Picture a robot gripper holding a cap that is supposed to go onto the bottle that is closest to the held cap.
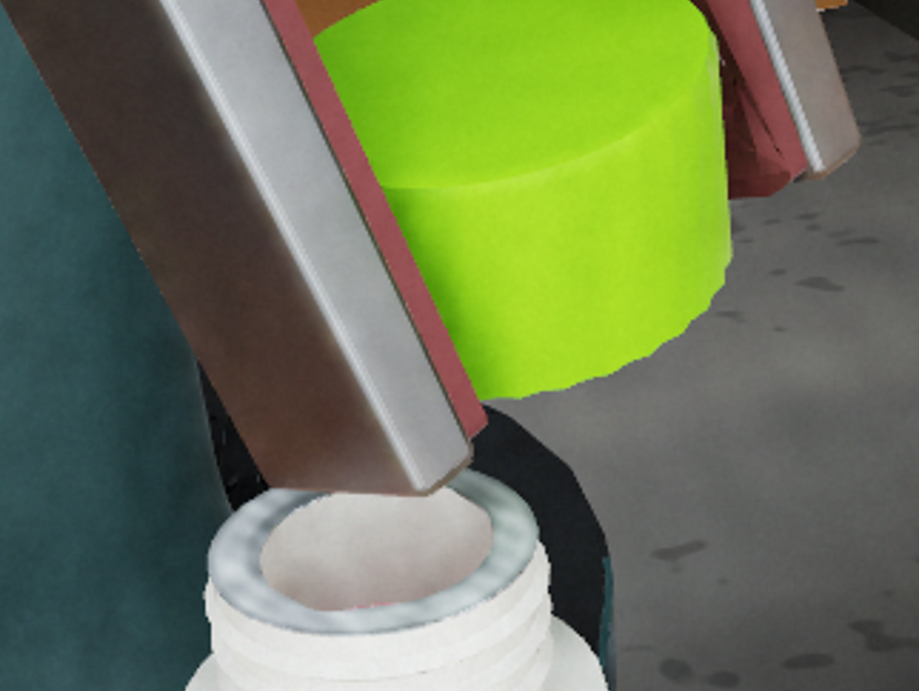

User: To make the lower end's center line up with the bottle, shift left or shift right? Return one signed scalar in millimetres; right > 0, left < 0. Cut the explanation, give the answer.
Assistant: -12

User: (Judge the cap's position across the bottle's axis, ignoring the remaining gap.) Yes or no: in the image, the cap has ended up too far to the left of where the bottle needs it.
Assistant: No

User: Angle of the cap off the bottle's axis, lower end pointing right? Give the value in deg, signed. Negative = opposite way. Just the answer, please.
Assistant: 4

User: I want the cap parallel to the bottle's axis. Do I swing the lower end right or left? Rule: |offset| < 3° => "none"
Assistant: Left

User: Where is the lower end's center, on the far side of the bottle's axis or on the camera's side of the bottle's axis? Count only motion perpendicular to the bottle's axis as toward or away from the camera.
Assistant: Far side

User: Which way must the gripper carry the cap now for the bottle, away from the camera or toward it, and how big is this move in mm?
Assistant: Toward the camera, 7 mm.

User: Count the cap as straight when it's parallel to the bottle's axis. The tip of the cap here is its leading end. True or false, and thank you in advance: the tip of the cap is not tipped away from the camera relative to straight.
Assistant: False

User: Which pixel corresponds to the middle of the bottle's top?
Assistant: (370, 541)

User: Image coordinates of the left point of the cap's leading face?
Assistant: (293, 305)

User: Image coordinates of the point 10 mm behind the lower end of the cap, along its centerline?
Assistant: (490, 147)

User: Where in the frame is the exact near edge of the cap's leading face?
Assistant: (526, 397)

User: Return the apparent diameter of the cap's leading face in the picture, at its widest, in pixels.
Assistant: 443 px

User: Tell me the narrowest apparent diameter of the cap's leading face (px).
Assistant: 238 px

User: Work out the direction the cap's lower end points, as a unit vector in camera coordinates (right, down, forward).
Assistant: [0.24, 0.71, 0.66]

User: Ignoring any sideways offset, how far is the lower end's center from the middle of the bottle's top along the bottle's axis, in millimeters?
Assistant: 18 mm

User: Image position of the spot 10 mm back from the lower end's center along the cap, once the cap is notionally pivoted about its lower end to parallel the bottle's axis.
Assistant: (498, 136)

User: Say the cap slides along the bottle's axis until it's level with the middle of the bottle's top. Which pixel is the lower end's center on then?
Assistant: (519, 483)
